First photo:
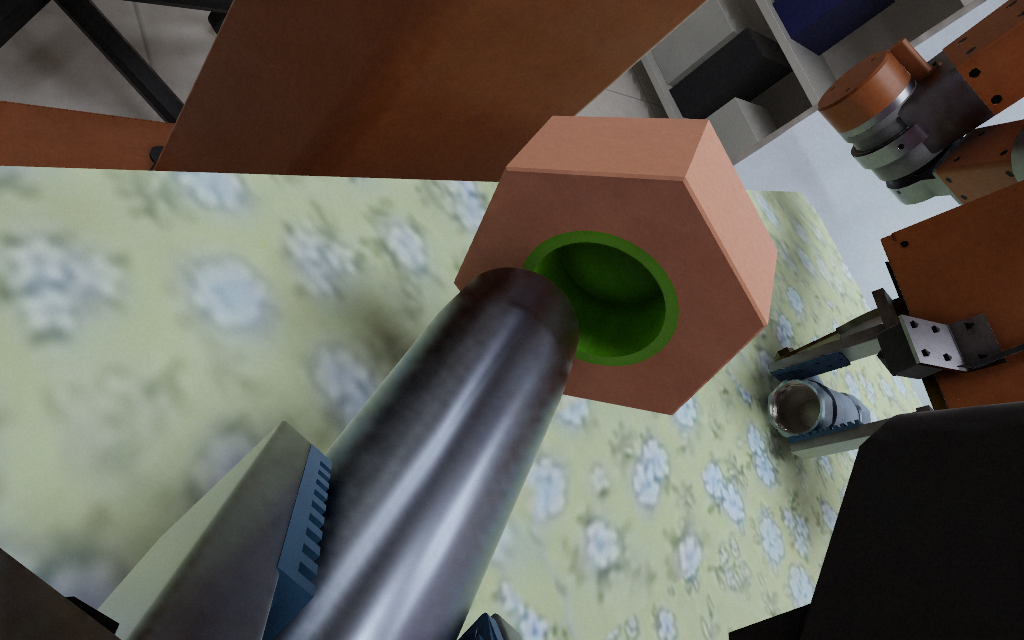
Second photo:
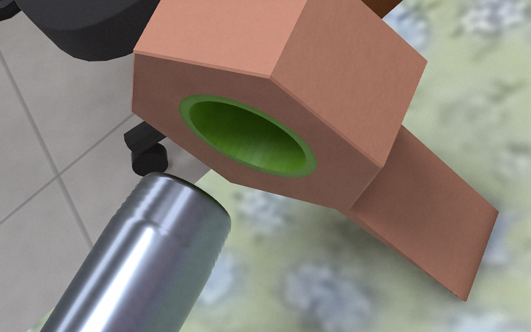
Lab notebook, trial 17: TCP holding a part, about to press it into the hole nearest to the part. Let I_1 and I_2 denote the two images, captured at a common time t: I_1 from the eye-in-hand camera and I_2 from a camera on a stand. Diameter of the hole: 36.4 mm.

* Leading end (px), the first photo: (520, 319)
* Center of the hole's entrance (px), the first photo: (595, 303)
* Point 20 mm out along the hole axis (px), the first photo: (572, 350)
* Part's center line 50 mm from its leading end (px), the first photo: (428, 471)
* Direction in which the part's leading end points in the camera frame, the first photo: [0.34, -0.54, 0.77]
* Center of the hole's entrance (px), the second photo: (247, 137)
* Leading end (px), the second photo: (188, 200)
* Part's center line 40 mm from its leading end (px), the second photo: (117, 320)
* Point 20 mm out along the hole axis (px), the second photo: (217, 198)
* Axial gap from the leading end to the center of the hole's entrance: 20.6 mm
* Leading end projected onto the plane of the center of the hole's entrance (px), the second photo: (218, 141)
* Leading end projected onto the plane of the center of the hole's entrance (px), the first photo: (549, 272)
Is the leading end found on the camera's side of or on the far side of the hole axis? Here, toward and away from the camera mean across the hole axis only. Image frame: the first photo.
Camera's side
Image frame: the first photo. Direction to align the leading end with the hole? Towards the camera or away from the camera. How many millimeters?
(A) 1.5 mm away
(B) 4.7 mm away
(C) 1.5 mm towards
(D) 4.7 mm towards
A
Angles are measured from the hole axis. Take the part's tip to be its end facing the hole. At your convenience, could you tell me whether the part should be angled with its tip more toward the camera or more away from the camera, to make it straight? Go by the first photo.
Toward
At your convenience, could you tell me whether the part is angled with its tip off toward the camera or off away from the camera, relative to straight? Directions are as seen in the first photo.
Away
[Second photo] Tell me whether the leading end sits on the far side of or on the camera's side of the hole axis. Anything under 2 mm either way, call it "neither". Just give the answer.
Far side
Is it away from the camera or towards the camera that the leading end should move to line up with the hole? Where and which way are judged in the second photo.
Towards
